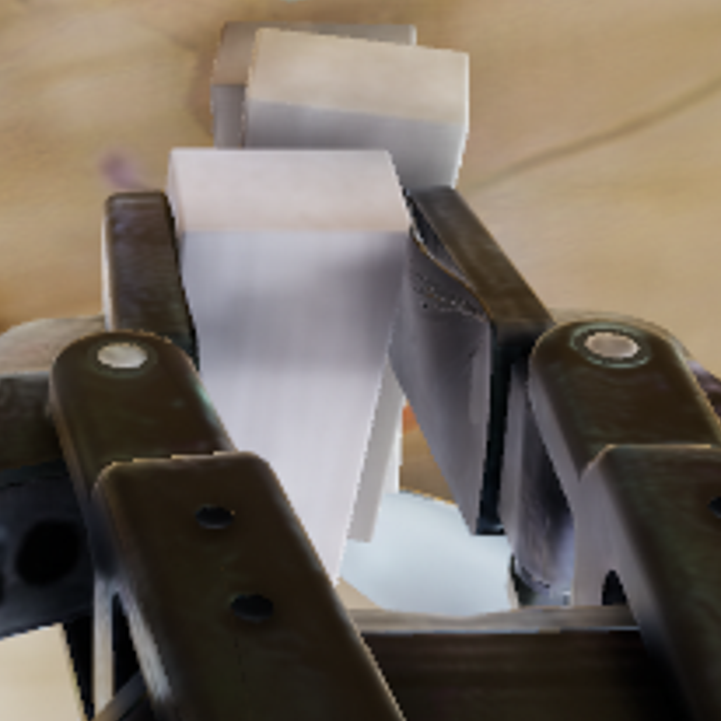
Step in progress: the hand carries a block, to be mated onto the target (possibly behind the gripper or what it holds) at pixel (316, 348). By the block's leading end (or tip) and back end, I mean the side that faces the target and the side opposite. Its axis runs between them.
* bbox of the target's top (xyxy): [197, 94, 473, 548]
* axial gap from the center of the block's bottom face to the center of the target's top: 4.4 mm

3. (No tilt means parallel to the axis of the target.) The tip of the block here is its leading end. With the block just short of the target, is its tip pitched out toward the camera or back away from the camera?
Back away from the camera

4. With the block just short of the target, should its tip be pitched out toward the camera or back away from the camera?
Out toward the camera

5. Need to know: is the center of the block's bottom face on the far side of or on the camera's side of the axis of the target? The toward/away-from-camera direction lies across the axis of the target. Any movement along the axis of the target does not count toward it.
far side

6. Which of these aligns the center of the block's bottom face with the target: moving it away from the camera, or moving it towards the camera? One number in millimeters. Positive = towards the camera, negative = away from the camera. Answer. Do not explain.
+3.6

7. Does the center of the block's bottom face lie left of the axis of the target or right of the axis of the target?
left

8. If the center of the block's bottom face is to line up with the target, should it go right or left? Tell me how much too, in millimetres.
right, 8.2 mm

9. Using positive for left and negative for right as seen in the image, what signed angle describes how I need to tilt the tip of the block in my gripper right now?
-13°

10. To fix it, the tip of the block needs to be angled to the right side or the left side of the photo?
It needs to be angled to the right side.
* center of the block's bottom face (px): x=245, y=384

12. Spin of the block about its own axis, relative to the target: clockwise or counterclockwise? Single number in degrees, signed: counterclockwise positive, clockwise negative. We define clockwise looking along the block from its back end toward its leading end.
-1
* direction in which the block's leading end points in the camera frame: [-0.03, -0.61, 0.79]
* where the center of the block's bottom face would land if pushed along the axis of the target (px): x=248, y=359
